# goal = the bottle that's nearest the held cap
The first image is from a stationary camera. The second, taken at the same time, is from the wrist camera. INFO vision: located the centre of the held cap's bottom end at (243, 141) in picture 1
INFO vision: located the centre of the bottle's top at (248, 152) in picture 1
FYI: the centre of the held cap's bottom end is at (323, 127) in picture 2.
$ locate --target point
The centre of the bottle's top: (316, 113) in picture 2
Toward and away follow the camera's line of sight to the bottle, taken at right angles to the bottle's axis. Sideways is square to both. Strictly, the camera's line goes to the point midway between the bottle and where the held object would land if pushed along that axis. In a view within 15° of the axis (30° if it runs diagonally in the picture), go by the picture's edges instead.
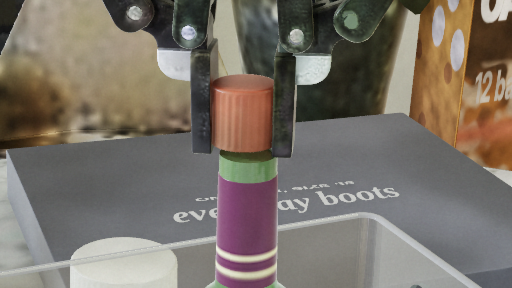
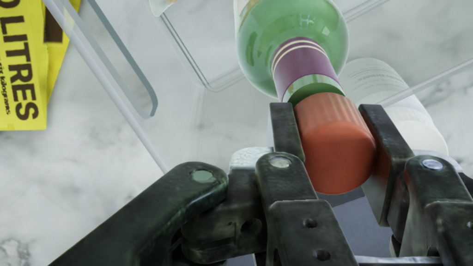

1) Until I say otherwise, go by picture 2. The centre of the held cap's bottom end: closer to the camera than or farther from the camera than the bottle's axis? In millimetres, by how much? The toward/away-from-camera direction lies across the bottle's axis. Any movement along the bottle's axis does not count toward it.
4.2 mm farther
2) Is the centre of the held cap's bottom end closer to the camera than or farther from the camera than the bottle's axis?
farther
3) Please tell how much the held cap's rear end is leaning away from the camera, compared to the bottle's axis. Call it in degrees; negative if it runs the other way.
0
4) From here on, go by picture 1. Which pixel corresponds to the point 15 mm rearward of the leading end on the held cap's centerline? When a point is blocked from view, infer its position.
(244, 101)
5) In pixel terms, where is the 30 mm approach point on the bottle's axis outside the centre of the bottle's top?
(250, 70)
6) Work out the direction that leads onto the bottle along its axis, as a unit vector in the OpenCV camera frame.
[-0.02, 0.94, 0.34]
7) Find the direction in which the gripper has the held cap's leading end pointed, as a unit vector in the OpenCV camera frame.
[-0.02, 0.94, 0.34]
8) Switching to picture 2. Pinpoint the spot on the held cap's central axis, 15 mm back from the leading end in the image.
(331, 149)
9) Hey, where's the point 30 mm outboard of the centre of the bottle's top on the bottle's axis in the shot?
(333, 158)
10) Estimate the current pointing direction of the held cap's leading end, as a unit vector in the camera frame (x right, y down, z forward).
[-0.01, -0.44, 0.90]
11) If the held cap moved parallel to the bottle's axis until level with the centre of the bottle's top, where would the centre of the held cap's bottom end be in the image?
(322, 123)
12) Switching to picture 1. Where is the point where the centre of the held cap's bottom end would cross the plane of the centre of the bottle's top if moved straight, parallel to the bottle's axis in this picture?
(243, 148)
